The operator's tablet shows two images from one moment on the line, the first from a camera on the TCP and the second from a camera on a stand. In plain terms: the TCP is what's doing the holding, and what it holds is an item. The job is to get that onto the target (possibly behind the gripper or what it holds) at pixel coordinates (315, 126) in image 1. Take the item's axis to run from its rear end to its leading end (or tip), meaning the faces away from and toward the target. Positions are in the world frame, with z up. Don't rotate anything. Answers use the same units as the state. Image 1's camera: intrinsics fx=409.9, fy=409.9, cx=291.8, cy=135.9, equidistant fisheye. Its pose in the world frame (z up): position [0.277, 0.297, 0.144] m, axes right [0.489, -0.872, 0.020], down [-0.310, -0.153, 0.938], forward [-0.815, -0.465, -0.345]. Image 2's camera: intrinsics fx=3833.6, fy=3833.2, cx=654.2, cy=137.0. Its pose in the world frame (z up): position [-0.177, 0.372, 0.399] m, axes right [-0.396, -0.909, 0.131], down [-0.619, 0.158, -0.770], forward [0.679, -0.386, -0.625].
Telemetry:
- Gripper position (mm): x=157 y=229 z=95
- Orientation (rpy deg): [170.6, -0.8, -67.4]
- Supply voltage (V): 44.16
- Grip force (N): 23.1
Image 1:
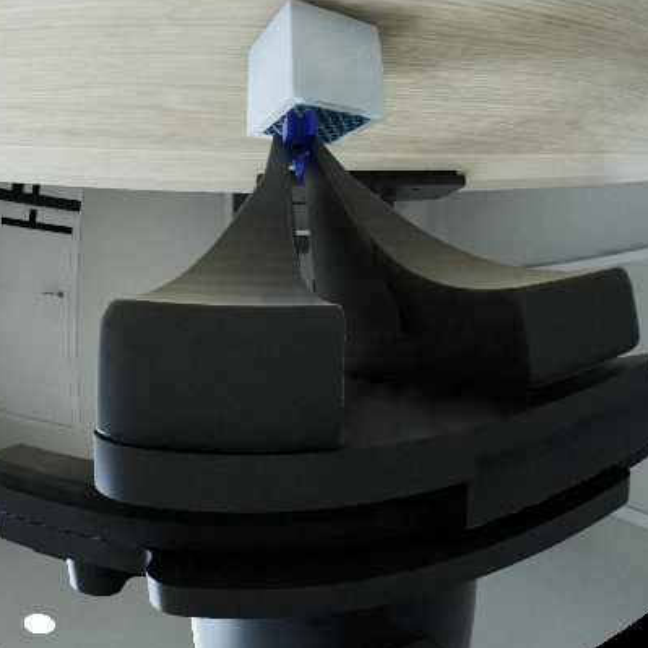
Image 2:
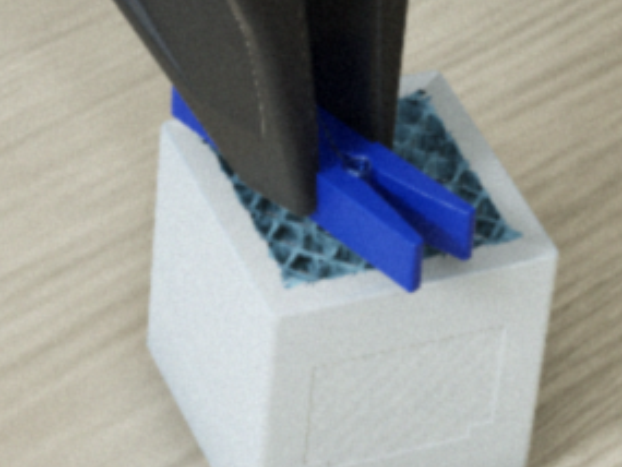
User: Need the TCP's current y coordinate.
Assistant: 229
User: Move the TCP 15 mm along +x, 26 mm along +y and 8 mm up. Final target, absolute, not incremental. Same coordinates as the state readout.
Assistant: x=172 y=255 z=103
